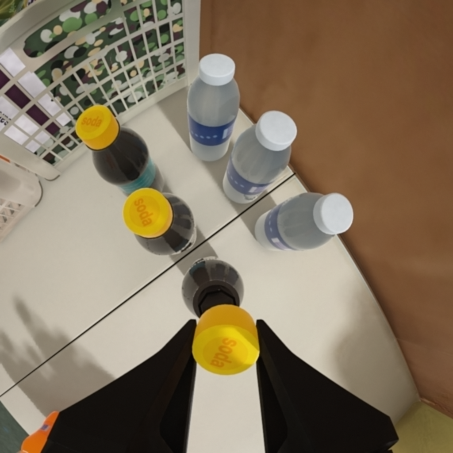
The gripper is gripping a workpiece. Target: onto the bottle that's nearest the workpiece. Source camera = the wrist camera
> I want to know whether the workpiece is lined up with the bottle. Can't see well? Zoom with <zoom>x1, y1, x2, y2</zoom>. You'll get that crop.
<zoom>150, 250, 260, 360</zoom>
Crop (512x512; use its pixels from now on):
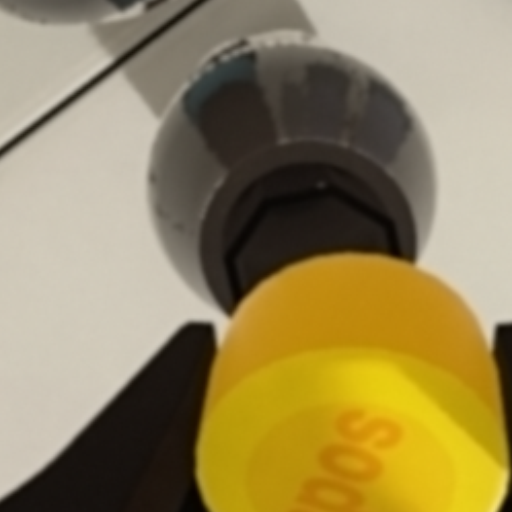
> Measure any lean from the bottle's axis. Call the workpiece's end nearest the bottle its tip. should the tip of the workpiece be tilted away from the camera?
yes
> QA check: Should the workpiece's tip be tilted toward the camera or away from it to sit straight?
The tip should be tilted 11.2° away from the camera.
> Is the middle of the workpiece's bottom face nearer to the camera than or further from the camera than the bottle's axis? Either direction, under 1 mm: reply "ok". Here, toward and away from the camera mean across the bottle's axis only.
Further
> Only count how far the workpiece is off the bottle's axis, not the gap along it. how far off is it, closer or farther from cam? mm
farther, 5 mm
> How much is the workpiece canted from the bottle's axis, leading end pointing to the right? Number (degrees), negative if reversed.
+9.8
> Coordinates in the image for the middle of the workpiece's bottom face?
(355, 371)
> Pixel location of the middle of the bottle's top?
(316, 274)
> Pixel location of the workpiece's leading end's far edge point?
(390, 471)
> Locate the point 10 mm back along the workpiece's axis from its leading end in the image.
(353, 426)
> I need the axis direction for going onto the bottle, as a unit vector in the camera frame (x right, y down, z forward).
[-0.10, 0.10, 0.99]
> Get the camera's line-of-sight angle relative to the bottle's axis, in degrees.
14.9
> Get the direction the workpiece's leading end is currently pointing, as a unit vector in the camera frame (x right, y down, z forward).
[0.01, -0.13, 0.99]
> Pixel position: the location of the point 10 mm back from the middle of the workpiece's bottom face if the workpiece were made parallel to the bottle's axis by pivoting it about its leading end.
(366, 405)
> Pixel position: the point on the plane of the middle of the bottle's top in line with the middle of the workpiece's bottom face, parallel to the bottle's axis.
(334, 307)
